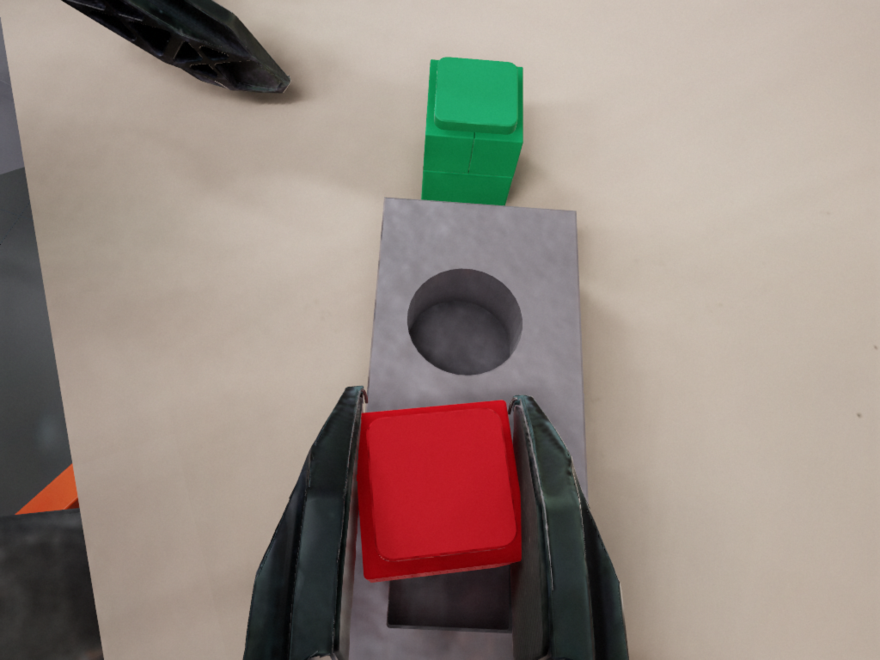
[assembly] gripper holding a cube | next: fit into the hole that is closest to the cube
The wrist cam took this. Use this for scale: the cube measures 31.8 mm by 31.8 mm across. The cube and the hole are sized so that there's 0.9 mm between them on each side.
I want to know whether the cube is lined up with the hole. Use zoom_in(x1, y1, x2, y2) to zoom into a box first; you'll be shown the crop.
zoom_in(160, 250, 570, 660)
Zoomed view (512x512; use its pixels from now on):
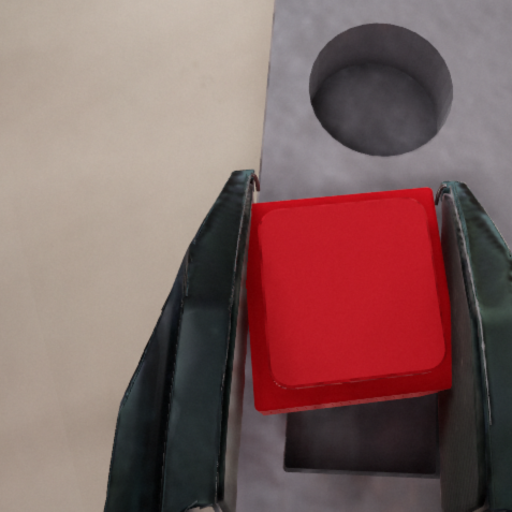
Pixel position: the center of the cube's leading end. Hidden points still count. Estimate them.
(334, 321)
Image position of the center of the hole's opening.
(372, 384)
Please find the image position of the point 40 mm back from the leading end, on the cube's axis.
(349, 290)
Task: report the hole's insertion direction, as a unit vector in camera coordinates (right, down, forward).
[-0.06, 0.38, 0.92]
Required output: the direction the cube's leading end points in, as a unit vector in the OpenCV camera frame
[-0.07, 0.37, 0.93]
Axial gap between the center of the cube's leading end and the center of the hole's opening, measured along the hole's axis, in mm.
Unclear when looking along the axis: about 0 to 16 mm. A look from the side would help.
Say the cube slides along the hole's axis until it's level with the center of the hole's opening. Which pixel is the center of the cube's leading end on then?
(333, 325)
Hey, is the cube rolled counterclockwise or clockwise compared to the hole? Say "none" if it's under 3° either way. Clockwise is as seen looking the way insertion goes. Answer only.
Counterclockwise
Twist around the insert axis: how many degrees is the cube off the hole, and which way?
9°, counterclockwise
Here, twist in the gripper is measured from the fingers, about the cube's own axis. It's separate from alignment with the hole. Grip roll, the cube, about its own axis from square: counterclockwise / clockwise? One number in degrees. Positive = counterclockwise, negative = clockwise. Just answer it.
9
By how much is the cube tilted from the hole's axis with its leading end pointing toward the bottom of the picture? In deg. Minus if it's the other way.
0
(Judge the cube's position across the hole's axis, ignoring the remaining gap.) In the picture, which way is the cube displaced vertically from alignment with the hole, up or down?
Up
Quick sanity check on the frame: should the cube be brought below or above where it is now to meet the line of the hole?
Below
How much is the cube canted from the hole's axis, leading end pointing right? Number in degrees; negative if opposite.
-1
